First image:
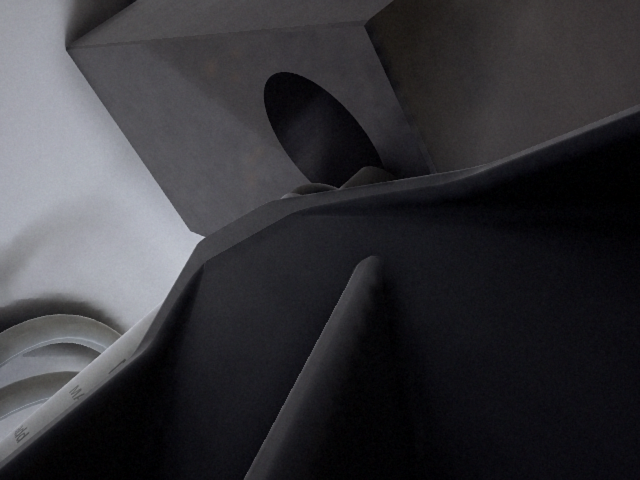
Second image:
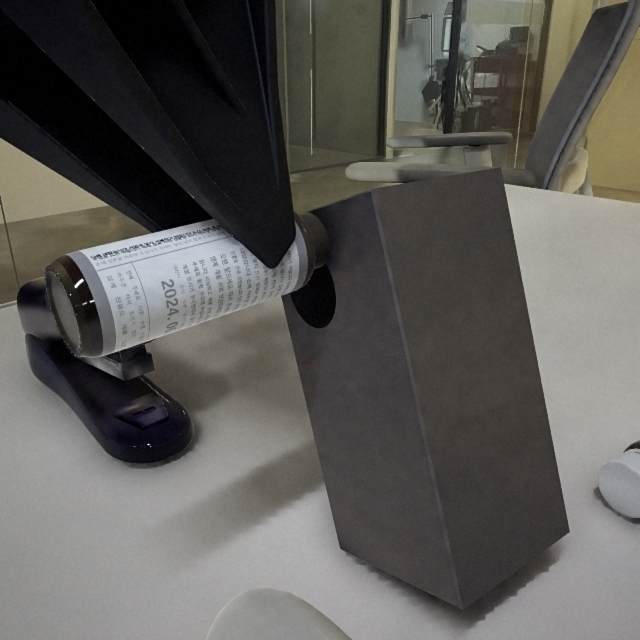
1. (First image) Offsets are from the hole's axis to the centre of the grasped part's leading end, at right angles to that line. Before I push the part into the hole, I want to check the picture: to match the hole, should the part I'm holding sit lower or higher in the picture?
higher
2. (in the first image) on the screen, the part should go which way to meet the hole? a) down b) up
b
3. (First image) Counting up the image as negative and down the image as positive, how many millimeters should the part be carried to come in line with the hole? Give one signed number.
-14.1 mm
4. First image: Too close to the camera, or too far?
Too close.
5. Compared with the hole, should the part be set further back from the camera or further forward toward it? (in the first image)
Further back
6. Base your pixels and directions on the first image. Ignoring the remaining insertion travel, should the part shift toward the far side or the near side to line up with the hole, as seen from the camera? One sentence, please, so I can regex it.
It should shift toward the far side.
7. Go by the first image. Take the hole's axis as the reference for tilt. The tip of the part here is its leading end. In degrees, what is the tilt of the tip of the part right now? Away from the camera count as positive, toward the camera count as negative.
-4°
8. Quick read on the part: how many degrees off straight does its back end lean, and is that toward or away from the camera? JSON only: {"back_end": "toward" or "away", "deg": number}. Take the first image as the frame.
{"back_end": "away", "deg": 4}
